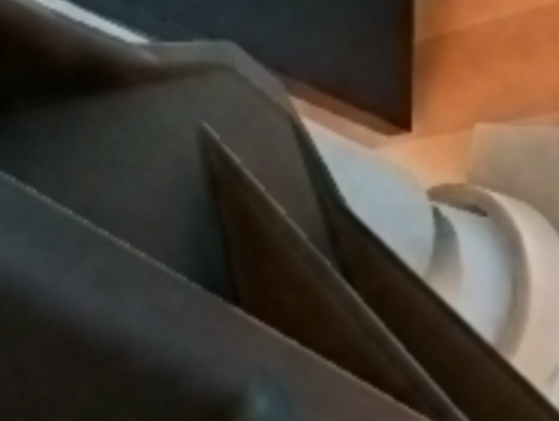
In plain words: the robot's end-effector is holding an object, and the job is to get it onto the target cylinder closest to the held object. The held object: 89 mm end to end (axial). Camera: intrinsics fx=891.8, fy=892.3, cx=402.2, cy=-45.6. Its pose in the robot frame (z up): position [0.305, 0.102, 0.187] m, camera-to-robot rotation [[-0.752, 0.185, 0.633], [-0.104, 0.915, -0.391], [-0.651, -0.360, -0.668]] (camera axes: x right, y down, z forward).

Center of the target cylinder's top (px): [400, 277]
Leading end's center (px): [364, 235]
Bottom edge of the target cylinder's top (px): [384, 363]
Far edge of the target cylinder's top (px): [344, 265]
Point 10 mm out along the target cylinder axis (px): [362, 270]
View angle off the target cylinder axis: 42 degrees
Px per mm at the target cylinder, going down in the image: 5.8
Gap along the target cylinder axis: 5 mm
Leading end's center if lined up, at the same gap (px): [380, 274]
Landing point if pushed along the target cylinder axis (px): [383, 239]

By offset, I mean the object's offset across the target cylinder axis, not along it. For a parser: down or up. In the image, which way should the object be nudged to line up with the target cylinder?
down

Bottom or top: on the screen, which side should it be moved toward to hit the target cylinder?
bottom

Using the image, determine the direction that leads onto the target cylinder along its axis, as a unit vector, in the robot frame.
[0.00, 0.00, -1.00]

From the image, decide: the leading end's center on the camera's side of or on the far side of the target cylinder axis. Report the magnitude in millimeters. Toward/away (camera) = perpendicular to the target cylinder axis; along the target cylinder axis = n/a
6 mm to the far side

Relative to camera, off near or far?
Far

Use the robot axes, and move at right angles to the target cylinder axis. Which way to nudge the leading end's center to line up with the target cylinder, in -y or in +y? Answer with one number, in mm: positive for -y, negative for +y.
-7

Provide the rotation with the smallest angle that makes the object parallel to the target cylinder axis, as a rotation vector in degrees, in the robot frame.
[0, 15, 0]

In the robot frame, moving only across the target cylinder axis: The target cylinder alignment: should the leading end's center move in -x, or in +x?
-x

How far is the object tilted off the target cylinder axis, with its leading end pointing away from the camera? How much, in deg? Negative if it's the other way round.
15

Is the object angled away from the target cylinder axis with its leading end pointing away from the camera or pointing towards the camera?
Away
